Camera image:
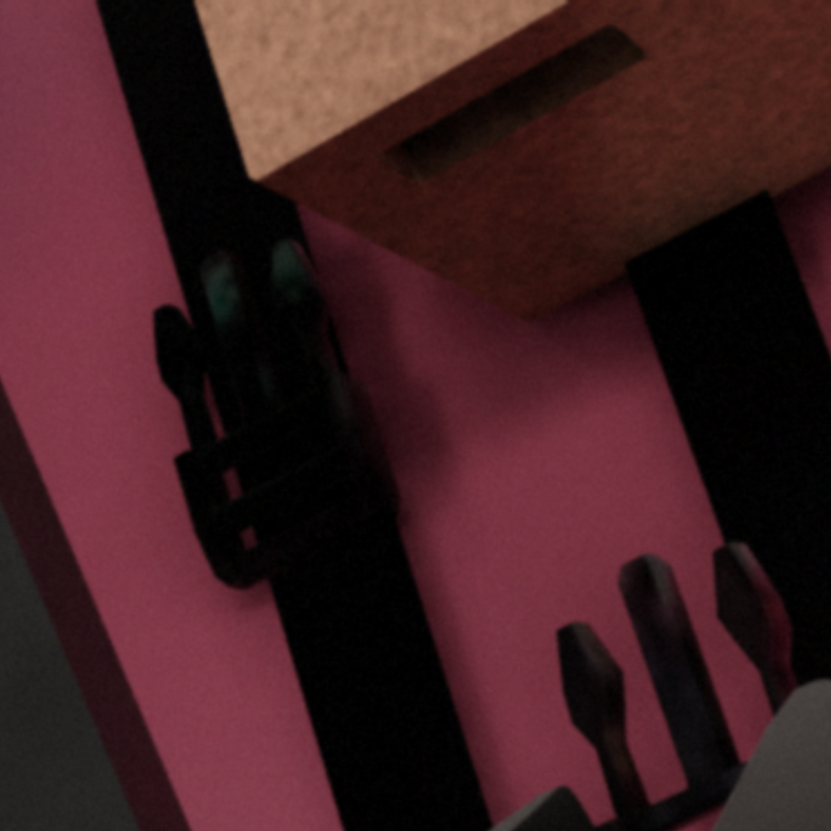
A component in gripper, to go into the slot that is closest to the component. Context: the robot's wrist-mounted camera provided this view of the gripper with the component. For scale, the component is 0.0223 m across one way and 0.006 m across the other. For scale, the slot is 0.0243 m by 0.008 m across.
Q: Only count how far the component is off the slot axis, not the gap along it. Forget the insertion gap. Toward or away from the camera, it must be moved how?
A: Toward the camera
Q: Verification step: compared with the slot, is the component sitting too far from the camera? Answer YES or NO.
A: YES
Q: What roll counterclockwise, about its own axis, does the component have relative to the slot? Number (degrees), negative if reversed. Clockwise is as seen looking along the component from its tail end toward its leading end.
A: 5
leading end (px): (640, 561)
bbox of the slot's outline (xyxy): [372, 22, 650, 184]
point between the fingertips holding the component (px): (716, 799)
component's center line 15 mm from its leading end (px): (696, 721)
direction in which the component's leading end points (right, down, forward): [-0.32, -0.91, 0.26]
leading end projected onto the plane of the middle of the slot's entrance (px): (503, 165)
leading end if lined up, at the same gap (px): (655, 520)
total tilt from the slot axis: 1°
